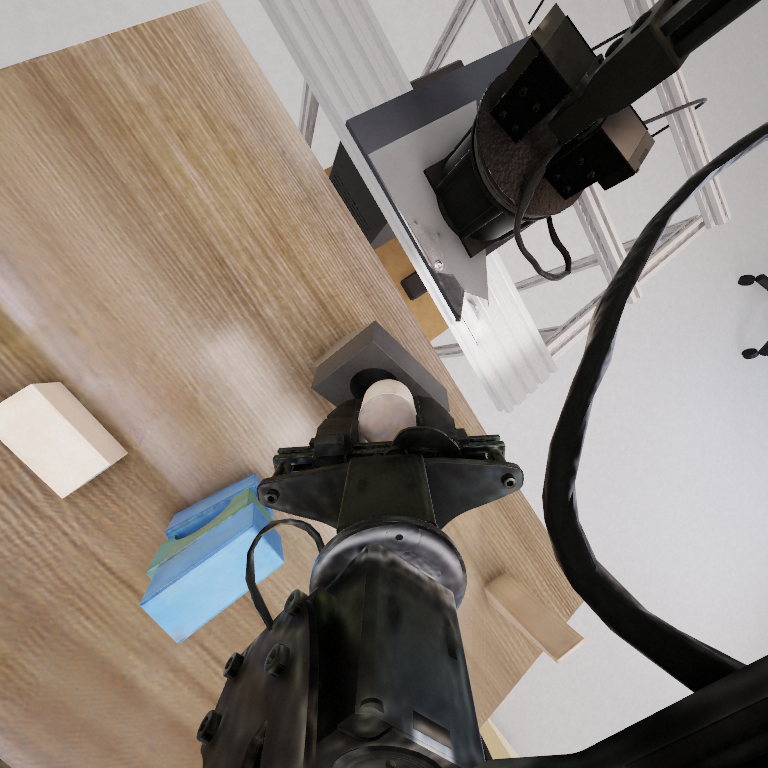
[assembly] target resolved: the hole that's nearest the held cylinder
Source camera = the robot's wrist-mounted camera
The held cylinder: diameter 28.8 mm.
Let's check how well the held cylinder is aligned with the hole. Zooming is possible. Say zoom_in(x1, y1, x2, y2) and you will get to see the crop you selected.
zoom_in(300, 320, 450, 470)
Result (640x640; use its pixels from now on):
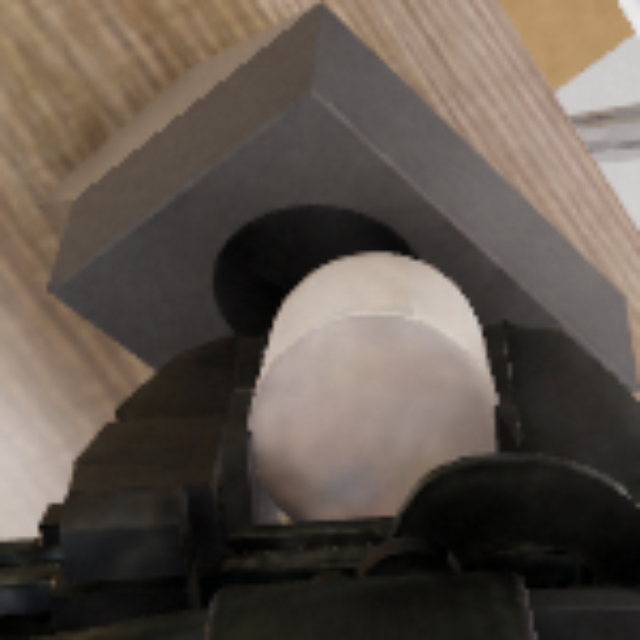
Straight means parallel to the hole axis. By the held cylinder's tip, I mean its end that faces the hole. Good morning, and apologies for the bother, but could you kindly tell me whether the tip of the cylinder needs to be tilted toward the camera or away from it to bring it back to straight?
Toward
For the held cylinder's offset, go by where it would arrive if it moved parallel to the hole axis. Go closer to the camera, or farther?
Closer.
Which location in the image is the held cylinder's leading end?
(376, 356)
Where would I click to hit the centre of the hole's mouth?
(319, 289)
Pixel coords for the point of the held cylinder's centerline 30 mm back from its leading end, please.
(375, 433)
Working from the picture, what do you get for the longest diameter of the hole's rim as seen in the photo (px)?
214 px
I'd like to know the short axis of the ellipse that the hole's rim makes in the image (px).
160 px
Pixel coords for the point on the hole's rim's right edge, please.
(426, 296)
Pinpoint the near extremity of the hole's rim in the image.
(322, 205)
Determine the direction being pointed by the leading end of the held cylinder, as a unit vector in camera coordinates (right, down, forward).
[0.02, -0.23, 0.97]
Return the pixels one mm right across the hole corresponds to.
7.2
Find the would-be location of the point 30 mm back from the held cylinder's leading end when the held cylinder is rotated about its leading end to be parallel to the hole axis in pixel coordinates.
(369, 533)
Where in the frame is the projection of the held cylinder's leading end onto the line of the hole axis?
(314, 346)
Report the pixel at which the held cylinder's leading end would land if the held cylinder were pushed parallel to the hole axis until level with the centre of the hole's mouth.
(378, 299)
